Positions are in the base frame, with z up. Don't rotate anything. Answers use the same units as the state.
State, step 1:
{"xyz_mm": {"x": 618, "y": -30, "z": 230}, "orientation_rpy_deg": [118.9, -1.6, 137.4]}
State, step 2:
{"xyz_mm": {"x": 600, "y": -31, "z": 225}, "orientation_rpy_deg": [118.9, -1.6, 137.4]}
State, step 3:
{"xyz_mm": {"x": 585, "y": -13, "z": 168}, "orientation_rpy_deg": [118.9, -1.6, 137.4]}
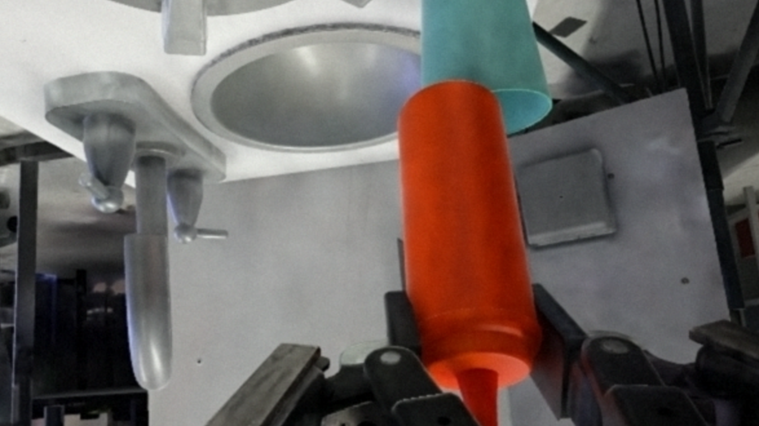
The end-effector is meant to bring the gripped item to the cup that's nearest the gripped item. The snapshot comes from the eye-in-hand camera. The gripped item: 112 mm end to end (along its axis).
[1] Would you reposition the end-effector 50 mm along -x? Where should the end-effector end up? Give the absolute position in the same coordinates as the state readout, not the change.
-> {"x": 535, "y": -13, "z": 168}

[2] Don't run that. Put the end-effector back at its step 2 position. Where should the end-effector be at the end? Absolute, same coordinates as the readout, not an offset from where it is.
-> {"x": 600, "y": -31, "z": 225}
